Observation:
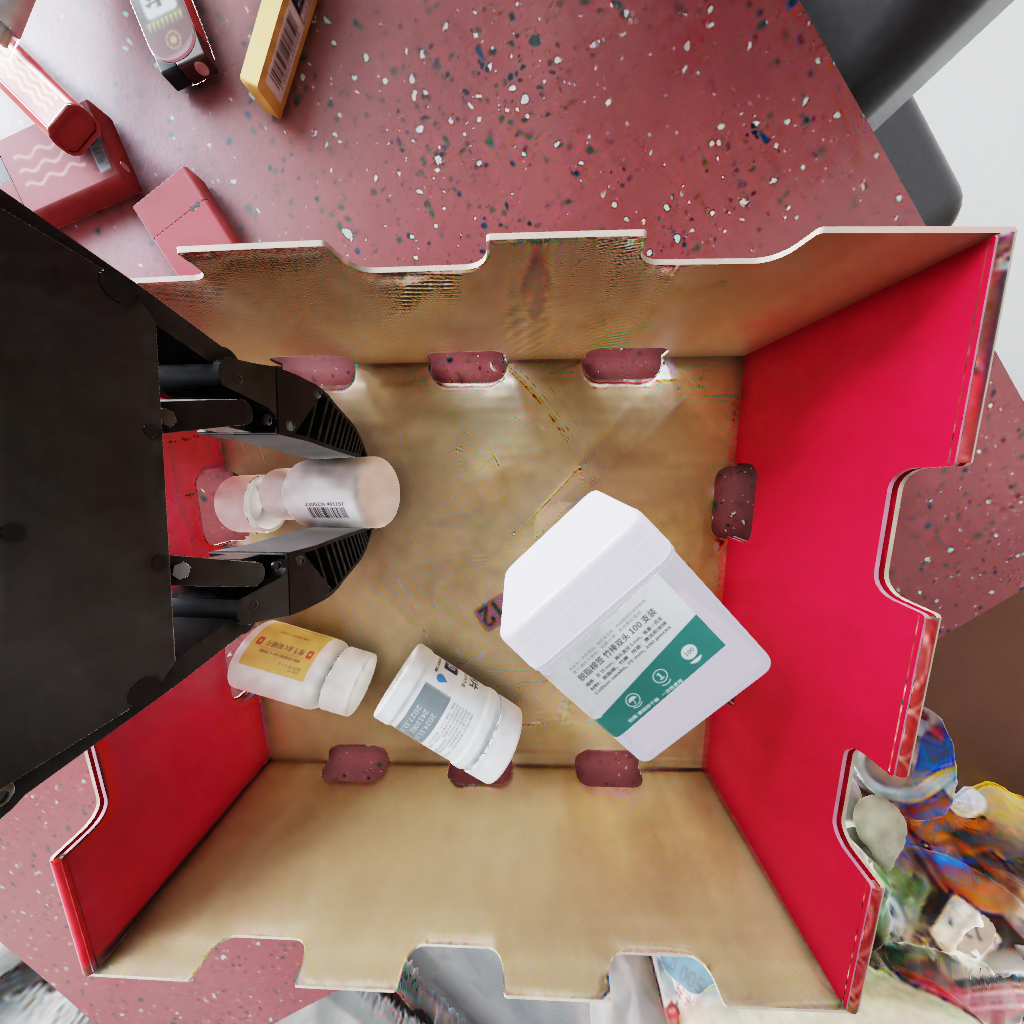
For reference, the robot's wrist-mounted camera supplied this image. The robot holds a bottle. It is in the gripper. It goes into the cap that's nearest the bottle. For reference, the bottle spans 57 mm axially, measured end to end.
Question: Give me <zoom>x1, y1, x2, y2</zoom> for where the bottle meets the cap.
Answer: <zoom>200, 330, 450, 580</zoom>
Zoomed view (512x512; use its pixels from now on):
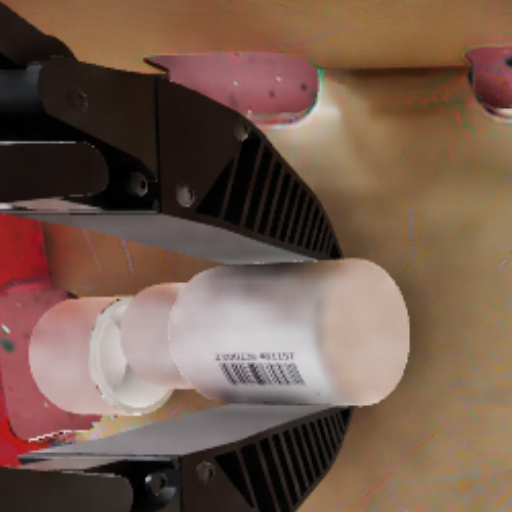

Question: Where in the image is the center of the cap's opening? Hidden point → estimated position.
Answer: (139, 355)

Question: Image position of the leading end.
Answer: (171, 336)

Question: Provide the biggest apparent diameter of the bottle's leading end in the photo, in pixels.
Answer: 105

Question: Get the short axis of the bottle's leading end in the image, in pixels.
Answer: 95

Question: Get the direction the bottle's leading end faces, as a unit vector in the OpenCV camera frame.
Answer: [-0.97, 0.00, 0.24]

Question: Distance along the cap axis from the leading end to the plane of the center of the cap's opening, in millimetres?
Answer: 10.8 mm

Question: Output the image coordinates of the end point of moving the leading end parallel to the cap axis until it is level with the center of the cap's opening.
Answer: (129, 336)

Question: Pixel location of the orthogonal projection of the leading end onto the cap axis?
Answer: (180, 354)

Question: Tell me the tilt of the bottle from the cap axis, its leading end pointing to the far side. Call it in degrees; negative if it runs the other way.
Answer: 12

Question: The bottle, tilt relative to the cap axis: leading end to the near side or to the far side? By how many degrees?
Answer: 12° to the far side

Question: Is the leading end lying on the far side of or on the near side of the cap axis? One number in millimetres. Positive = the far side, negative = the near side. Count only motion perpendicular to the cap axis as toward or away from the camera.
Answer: -3.0

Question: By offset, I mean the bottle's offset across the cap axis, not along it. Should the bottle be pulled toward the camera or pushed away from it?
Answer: pushed

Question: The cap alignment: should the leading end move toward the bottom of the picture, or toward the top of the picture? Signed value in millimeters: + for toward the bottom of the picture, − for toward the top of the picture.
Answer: 4.7

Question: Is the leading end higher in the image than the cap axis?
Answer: yes

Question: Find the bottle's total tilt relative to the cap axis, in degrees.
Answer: 12

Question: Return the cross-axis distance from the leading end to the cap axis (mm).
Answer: 5.6
